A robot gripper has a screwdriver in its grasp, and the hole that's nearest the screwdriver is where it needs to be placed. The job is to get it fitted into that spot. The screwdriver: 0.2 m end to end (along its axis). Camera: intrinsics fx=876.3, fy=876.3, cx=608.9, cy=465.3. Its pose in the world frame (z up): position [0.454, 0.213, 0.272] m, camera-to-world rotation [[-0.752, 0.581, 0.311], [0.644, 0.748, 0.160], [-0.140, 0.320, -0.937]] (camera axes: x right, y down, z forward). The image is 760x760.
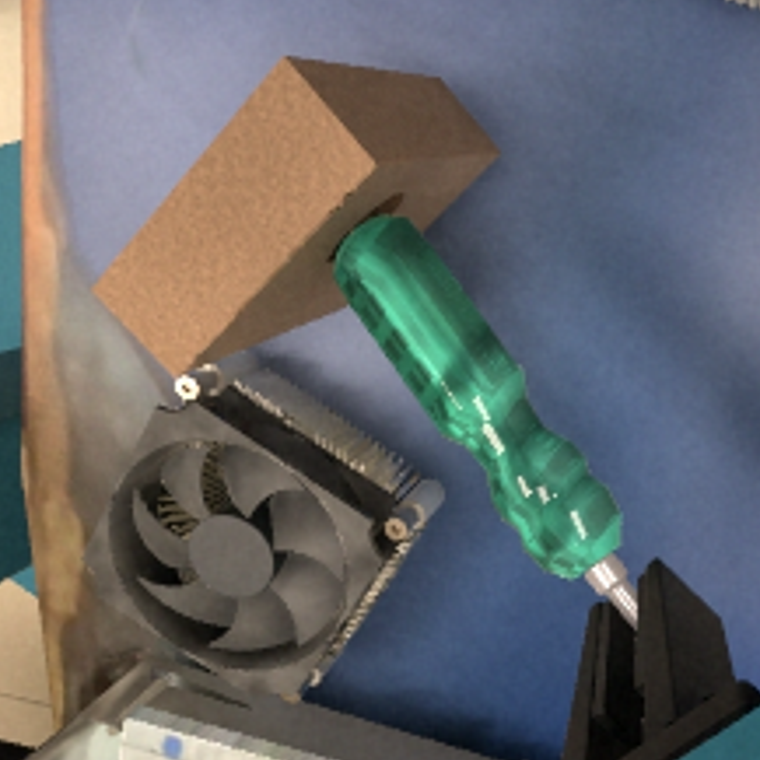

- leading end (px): (363, 239)
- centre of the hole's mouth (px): (366, 227)
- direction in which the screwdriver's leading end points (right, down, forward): [-0.60, -0.79, 0.08]
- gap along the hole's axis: 1.9 mm
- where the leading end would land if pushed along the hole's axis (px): (357, 232)
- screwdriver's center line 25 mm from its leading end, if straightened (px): (432, 318)
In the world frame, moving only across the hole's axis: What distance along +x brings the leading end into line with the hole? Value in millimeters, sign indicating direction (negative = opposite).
-1.6
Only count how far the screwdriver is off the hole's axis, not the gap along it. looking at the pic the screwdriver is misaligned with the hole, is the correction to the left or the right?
to the right
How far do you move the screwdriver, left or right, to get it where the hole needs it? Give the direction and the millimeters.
2.4 mm right
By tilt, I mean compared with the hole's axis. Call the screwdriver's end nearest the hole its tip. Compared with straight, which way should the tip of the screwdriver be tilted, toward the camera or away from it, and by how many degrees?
Toward the camera, 14°
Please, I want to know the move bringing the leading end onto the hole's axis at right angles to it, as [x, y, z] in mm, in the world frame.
[-1.6, 0.0, -2.8]
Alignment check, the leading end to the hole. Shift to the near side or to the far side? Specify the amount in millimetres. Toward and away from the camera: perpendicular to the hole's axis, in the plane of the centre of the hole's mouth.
Hard to tell from this view: somewhere between 9.0 mm to the near side and 7.0 mm to the far side. I'd look again from closer, or from another side.
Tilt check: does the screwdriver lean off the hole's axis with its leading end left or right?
right
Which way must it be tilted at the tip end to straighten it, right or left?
left
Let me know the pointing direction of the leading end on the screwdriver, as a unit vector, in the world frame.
[0.02, -0.97, -0.25]
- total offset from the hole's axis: 3.2 mm
